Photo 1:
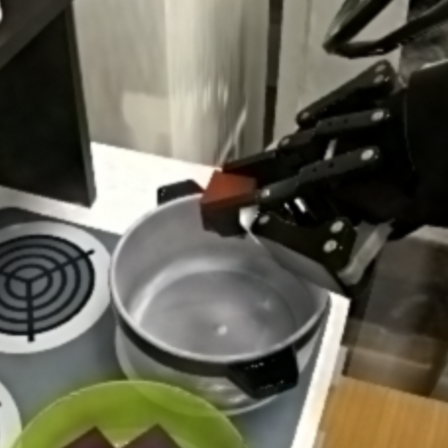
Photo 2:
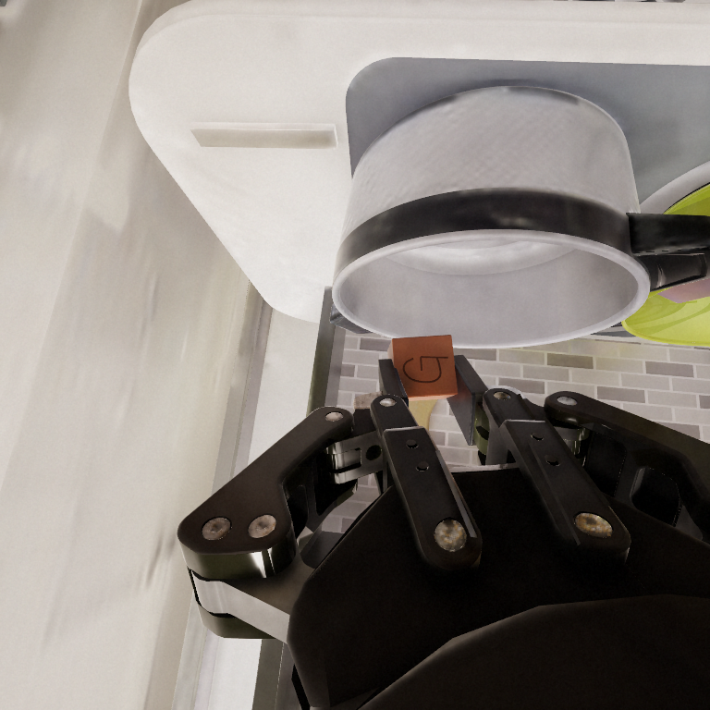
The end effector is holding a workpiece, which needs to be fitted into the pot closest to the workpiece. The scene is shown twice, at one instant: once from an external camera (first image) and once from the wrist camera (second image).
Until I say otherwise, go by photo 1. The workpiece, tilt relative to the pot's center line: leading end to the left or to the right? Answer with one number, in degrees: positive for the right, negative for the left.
5
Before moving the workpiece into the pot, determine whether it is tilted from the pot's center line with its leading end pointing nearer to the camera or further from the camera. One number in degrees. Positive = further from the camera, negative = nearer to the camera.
8
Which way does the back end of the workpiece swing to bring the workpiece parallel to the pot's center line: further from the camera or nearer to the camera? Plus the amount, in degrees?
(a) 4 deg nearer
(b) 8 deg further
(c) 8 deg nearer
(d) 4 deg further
b
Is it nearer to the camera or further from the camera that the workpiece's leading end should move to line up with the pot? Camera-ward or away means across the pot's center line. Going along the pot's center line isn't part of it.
Nearer
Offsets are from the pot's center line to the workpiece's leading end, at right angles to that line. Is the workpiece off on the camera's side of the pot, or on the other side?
the other side
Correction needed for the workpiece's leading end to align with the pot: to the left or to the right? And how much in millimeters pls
4.8 mm left
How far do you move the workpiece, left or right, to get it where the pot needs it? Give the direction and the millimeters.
4.8 mm left
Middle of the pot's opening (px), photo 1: (220, 266)
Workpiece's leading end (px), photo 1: (231, 218)
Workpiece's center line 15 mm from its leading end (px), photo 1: (229, 201)
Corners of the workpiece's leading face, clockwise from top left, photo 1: (218, 197), (258, 206), (244, 240), (203, 230)
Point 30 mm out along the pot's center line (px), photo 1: (221, 228)
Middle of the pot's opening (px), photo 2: (472, 312)
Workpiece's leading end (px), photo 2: (417, 342)
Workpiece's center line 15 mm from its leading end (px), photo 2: (420, 376)
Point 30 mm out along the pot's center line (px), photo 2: (470, 379)
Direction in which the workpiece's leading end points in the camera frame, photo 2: [-0.06, -0.98, 0.19]
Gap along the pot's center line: 15.6 mm
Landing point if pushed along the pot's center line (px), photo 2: (419, 309)
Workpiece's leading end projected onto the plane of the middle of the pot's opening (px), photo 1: (230, 237)
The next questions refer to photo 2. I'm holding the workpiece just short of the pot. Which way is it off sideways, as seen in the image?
Left.
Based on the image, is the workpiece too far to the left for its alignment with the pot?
Yes
